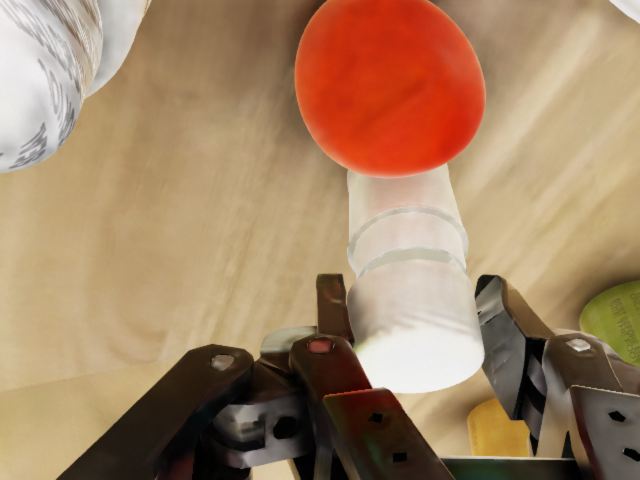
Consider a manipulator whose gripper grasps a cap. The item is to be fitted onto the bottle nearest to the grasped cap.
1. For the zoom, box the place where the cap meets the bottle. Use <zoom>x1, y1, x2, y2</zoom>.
<zoom>300, 200, 510, 410</zoom>
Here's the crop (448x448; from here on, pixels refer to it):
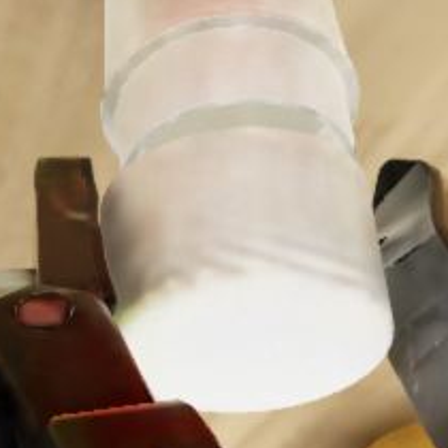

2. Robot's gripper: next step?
Tilt the cap's rear end 6° towards the camera, pivoting on its leading end. Move the cap 1 mm right. Then push it straight on.
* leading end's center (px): [233, 208]
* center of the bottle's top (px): [238, 181]
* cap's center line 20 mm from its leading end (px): [252, 355]
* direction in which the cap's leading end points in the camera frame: [-0.02, -0.77, 0.63]
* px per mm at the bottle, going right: 8.1
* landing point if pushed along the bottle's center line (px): [230, 185]
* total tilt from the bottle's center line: 6°
